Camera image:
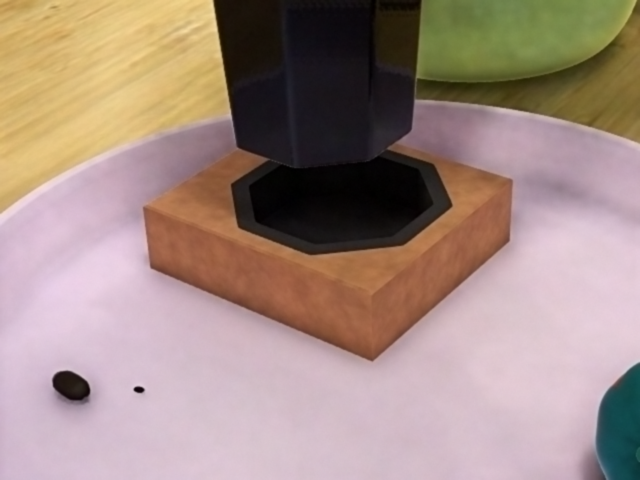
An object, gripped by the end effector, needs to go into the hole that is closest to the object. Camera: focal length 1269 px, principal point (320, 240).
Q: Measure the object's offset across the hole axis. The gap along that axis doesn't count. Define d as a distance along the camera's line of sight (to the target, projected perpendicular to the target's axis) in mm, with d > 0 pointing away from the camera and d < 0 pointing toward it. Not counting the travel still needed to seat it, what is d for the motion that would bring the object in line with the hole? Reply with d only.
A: 4.5
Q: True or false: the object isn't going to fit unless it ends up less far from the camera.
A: False
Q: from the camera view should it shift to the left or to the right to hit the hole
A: to the right
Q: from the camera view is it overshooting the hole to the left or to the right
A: to the left
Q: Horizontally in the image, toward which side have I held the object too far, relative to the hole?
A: The left.
